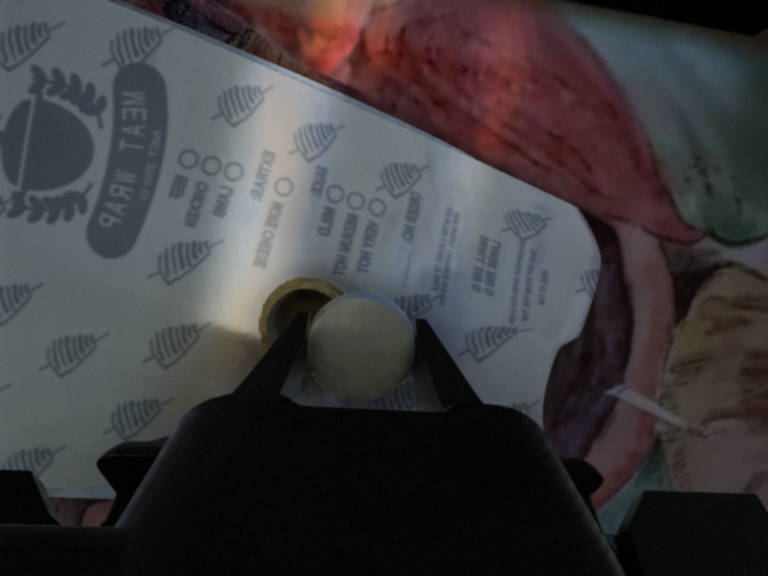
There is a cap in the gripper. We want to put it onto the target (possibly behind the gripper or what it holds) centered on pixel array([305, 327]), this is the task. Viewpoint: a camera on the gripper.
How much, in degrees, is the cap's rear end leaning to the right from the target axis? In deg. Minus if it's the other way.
1

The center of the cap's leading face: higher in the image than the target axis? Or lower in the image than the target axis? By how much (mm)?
lower, 5.3 mm

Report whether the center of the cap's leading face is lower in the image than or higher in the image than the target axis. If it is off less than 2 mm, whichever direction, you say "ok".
lower

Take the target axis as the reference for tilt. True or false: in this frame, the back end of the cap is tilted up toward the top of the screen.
False

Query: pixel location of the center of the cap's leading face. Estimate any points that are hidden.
(361, 343)

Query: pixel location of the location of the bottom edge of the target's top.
(305, 371)

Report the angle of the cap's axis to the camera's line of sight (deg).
20°

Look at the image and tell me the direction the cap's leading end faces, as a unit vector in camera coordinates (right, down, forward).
[-0.06, -0.23, 0.97]

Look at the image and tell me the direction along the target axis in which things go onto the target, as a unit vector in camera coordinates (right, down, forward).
[-0.04, -0.03, 1.00]

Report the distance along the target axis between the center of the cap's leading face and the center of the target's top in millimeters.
Unclear when looking along the axis: roughly 0 to 17 mm. A look from the side would help.

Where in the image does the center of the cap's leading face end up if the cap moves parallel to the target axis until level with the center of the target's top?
(361, 340)
